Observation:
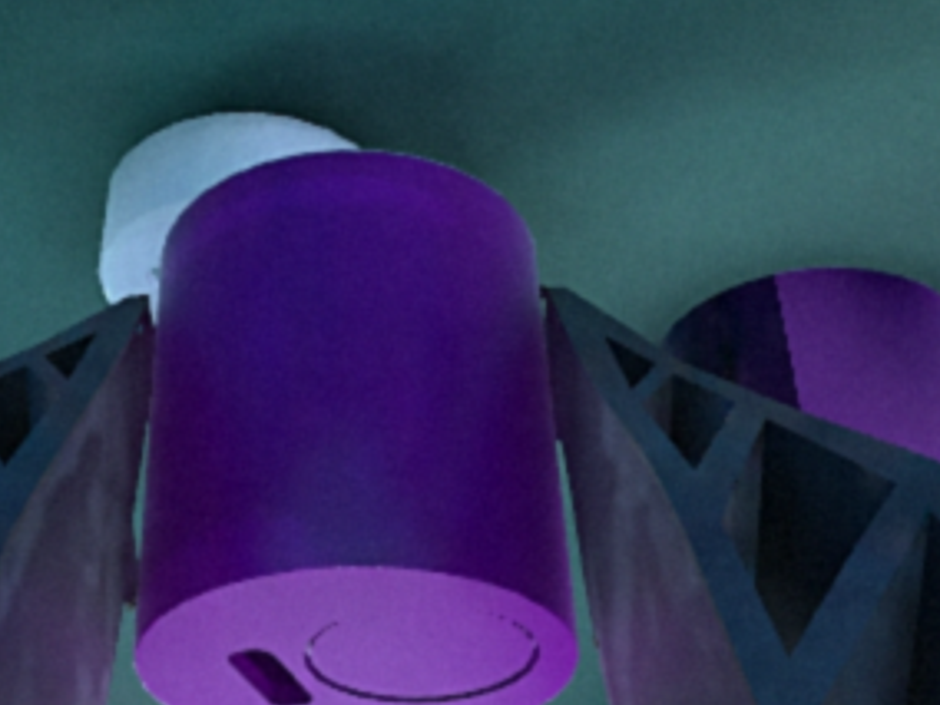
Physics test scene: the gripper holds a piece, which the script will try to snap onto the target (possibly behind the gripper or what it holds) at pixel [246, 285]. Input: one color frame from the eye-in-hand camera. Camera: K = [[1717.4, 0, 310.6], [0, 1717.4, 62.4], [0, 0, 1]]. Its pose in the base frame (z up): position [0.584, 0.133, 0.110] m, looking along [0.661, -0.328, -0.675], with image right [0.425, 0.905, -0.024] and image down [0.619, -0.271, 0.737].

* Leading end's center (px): (348, 265)
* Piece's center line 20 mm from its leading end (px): (353, 516)
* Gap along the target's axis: 3.0 mm
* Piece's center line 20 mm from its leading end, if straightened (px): (345, 515)
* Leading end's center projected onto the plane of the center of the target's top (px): (348, 233)

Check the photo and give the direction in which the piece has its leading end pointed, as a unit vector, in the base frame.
[-0.02, -0.02, -1.00]

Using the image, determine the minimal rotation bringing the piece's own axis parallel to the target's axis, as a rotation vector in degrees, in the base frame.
[1, -1, 0]

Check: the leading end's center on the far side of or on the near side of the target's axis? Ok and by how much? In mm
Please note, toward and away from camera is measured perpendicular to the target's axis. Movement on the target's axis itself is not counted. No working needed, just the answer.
7.2 mm to the near side

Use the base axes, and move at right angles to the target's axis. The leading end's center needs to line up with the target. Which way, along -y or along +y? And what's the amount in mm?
10.0 mm -y

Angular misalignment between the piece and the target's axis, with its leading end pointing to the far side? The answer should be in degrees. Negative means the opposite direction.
-0.4

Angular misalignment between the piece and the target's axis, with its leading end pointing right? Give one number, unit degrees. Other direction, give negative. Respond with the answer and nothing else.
-1.5
